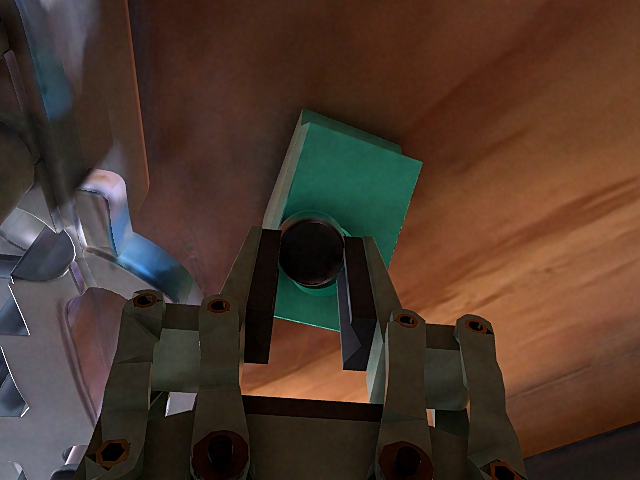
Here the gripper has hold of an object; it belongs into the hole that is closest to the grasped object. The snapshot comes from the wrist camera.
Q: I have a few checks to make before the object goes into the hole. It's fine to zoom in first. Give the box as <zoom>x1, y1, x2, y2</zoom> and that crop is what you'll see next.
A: <zoom>210, 160, 390, 340</zoom>
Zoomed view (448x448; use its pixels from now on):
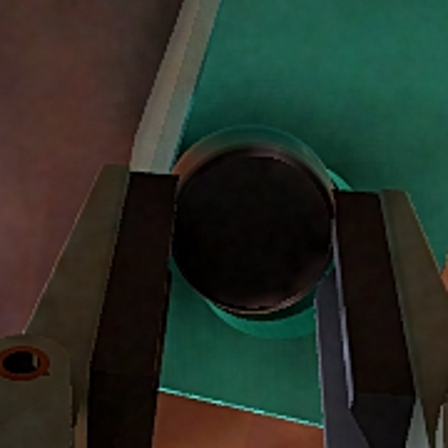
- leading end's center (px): (249, 211)
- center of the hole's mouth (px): (283, 250)
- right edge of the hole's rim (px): (371, 245)
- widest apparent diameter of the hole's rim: 184 px
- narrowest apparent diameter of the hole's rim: 174 px
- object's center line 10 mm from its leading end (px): (251, 221)
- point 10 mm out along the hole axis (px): (298, 262)
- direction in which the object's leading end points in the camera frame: [-0.05, -0.15, 0.99]
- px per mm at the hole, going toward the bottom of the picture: 5.6
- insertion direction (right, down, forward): [-0.23, -0.16, 0.96]
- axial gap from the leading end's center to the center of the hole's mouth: 7.1 mm
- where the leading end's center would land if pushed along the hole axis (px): (241, 204)
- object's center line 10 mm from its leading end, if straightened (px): (263, 221)

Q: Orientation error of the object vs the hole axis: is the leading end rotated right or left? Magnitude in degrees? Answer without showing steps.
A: 10.6° right

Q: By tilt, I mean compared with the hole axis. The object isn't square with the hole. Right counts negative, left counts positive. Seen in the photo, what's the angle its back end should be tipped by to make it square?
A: -10.6°

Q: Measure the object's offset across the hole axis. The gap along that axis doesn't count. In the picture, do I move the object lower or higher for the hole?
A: Move it lower in the picture.

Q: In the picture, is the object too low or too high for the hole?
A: It's too high in the picture.

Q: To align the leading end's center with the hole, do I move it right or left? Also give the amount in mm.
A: 7.5 mm right
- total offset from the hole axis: 11.3 mm
